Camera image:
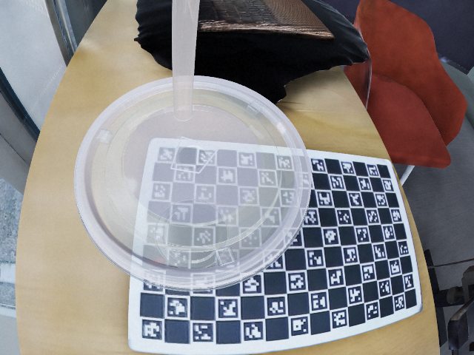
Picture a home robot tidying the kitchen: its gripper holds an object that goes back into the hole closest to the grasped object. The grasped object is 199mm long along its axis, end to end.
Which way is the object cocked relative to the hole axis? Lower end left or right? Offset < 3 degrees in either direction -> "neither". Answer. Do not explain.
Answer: neither
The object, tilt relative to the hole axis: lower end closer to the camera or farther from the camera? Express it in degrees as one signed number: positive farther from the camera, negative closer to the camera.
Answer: 0.4
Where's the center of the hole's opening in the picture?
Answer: (193, 152)
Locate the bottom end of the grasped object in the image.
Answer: (183, 114)
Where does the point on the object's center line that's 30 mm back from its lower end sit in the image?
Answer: (184, 31)
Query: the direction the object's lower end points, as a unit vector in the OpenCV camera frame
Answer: [-0.17, 0.45, 0.88]
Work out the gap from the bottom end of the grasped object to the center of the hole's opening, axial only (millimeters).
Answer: 22.6 mm
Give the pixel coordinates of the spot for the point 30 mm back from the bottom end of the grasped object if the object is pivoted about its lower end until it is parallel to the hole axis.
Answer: (182, 31)
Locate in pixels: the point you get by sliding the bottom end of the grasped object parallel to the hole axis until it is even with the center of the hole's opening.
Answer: (184, 152)
